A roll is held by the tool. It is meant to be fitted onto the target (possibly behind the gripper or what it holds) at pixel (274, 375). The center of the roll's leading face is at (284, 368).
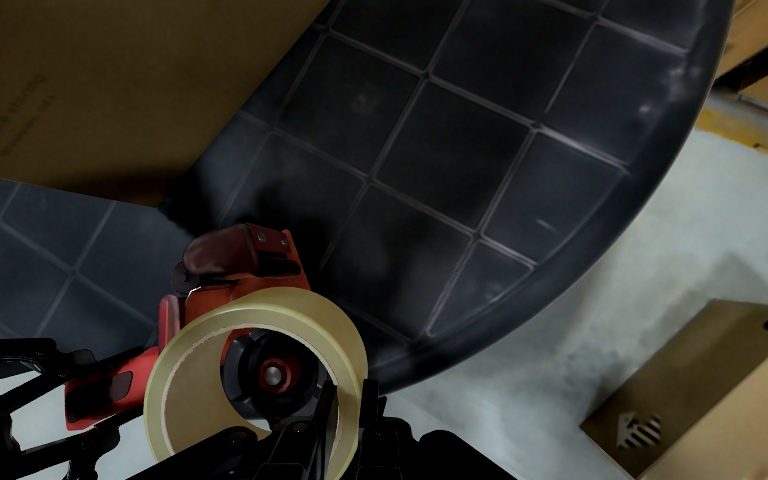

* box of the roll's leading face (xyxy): [201, 286, 367, 450]
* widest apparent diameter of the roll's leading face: 166 px
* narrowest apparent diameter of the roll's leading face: 163 px
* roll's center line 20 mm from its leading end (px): (273, 384)
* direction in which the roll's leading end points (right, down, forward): [-0.01, -0.01, 1.00]
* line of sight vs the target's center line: 30°
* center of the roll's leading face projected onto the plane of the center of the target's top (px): (291, 364)
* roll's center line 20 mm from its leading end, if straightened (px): (269, 380)
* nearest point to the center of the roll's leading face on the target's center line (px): (267, 381)

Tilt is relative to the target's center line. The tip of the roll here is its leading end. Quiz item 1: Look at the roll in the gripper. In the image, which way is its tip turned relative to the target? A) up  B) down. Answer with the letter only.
A

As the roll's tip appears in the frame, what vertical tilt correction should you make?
Tip tilted down

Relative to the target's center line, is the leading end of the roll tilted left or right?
left

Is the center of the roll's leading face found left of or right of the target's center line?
right

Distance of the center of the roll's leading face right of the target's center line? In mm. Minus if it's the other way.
10.8

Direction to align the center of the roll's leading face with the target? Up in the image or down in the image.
down

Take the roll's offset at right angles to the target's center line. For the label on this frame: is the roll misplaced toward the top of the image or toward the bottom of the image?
Top
